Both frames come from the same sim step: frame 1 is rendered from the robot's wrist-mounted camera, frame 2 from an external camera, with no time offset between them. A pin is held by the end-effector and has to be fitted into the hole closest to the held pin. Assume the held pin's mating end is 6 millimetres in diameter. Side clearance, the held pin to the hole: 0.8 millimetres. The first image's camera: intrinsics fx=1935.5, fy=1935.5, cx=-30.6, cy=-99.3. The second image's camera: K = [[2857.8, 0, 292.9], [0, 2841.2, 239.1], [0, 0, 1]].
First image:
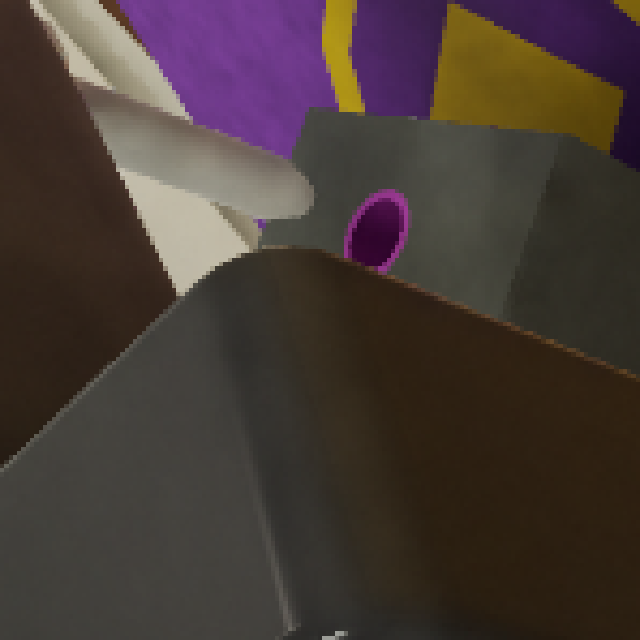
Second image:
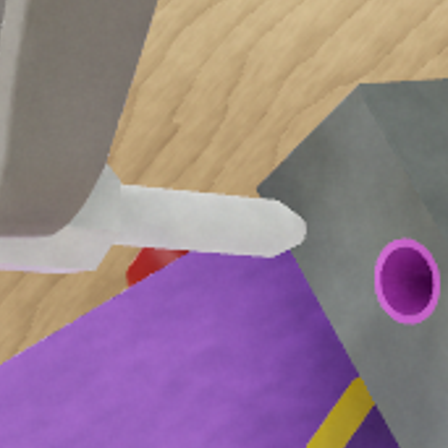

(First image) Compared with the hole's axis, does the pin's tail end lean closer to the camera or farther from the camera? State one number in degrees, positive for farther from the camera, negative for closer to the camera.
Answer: -7
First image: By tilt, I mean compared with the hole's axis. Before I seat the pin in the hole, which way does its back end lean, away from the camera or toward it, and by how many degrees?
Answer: Toward the camera, by 7 degrees.
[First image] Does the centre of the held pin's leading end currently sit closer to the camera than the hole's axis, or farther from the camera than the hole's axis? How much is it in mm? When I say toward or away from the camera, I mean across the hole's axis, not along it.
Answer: 7.3 mm closer
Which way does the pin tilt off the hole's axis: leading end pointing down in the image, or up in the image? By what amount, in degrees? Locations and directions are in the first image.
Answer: 5 degrees up
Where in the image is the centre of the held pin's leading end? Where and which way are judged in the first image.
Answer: (304, 199)
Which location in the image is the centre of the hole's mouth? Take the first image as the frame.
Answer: (375, 234)
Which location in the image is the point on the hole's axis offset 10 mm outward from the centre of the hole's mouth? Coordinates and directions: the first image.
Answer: (296, 195)
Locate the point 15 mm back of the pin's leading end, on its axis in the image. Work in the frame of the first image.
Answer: (178, 152)
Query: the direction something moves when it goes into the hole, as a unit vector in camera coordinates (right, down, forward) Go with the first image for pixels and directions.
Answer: [0.83, 0.44, 0.35]
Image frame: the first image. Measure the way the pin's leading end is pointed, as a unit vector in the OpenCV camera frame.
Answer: [0.82, 0.35, 0.46]
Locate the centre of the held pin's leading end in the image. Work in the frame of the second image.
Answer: (296, 230)
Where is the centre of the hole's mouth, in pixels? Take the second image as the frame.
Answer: (406, 281)
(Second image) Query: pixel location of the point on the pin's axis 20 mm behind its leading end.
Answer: (164, 218)
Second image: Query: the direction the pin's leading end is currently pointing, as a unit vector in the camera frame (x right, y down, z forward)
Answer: [0.66, 0.06, 0.75]
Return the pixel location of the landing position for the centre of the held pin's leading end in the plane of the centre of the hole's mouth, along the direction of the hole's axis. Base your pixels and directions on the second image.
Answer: (382, 221)
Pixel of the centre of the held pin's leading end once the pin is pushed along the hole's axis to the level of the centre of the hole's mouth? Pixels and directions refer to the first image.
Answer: (417, 255)
